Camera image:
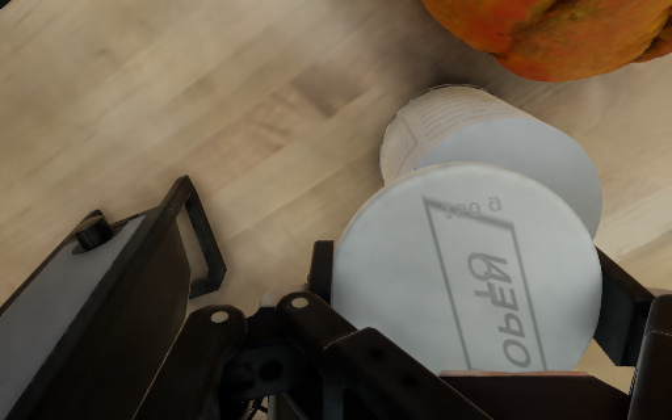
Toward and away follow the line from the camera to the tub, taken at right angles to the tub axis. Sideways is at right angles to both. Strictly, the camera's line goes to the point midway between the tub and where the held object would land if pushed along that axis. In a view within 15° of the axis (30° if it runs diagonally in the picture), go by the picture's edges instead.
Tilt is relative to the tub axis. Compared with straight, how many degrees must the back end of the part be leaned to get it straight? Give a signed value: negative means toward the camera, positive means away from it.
+10°
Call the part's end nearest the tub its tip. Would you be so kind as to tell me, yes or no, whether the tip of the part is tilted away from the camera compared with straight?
Yes
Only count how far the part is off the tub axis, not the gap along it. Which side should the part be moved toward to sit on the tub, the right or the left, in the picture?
right
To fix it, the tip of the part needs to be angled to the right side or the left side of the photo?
It needs to be angled to the right side.
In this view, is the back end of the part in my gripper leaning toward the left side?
No
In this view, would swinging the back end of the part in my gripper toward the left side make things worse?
No
